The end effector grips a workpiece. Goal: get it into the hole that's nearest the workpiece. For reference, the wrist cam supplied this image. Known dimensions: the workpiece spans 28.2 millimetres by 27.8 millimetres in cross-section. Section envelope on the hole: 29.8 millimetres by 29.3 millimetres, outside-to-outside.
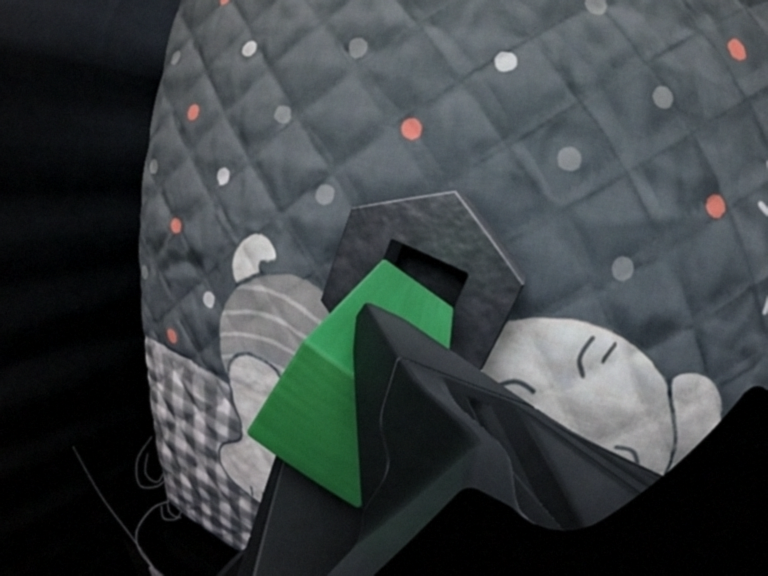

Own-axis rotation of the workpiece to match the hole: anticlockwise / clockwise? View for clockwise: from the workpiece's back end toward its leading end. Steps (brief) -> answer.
Across its leading end, its midline runs from (361, 290) to (429, 339)
Matched to the hole, that would run from (357, 299) to (434, 331)
So it's rolled about 14° clockwise
So: anticlockwise
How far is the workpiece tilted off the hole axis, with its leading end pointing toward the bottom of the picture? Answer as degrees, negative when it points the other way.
-5
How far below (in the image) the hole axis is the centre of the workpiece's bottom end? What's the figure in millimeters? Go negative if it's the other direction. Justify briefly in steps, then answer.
Leading end at (395, 315), hole at (413, 293)
Gap along the axis ≈ 8.2 mm
Pushed straight in, it lands at (403, 309)
Its miss has a component of 16.8 px toward the bottom of the picture
Scale that way ≈ 2.77 px/mm
Offset = 16.8 / 2.77 = 6.1 mm
So: 6.1
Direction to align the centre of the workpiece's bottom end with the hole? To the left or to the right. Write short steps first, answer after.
Leading end at (395, 315), hole at (413, 293)
Gap along the axis ≈ 8.2 mm
Pushed straight in, it lands at (403, 309)
Its miss has a component of 10.1 px to the left
Scale that way ≈ 2.72 px/mm
Offset = 10.1 / 2.72 = 3.7 mm
So: right
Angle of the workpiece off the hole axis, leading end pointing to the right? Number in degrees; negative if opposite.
-10
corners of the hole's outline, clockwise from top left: (391, 238), (469, 273), (435, 348), (363, 311)
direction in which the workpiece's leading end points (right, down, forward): [0.20, -0.27, 0.94]
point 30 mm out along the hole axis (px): (382, 314)
